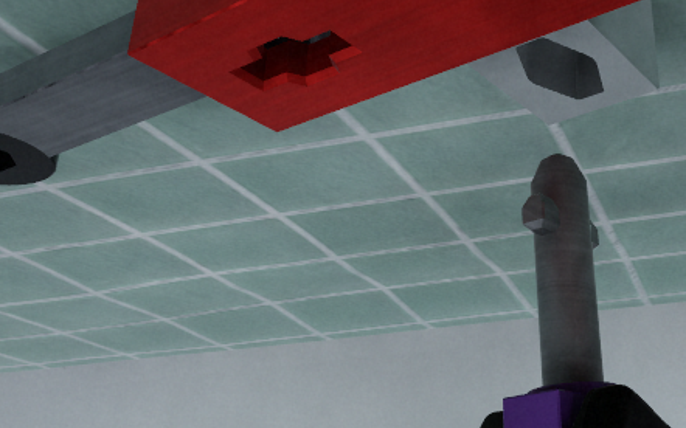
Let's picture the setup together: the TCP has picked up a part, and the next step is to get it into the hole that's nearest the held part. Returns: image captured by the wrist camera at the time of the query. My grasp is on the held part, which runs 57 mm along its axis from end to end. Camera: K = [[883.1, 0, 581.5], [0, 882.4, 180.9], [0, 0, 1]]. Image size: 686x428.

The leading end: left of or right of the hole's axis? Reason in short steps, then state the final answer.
Leading end at (556, 155), hole at (561, 70)
Gap along the axis ≈ 17.0 mm
Pushed straight in, it lands at (553, 66)
Its miss has a component of 8.5 px left
Scale that way ≈ 5.88 px/mm
Offset = 8.5 / 5.88 = 1.4 mm
Final answer: left

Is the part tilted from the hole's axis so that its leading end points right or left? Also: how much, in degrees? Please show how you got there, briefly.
Leading end at (556, 155)
30 mm back along its center line: (569, 339)
If it were straight, that would be at (563, 337)
The difference has a component of 6.0 px right
At about 6.78 px/mm, that's 6.0 / 6.78 = 0.9 mm
Its rear end leans asin(0.9 / 30) = 2° that way, so its leading end points left
Final answer: left, 2 degrees

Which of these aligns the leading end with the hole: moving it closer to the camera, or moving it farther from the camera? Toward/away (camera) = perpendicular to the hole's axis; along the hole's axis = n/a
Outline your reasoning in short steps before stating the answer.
Leading end at (556, 155), hole at (561, 70)
Gap along the axis ≈ 17.0 mm
Pushed straight in, it lands at (553, 66)
Its miss has a component of 4.8 px closer to the camera
Scale that way ≈ 3.18 px/mm
Offset = 4.8 / 3.18 = 1.5 mm
Final answer: farther

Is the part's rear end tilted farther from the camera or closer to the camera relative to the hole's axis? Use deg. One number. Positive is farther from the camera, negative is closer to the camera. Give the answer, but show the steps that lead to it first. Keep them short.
Leading end at (556, 155)
30 mm back along its center line: (569, 339)
If it were straight, that would be at (563, 337)
The difference has a component of 2.6 px farther from the camera
At about 1.79 px/mm, that's 2.6 / 1.79 = 1.5 mm
Its rear end leans asin(1.5 / 30) = 3° that way, so its leading end points closer to the camera
Final answer: 3
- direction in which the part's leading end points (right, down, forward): [-0.08, -0.92, 0.38]
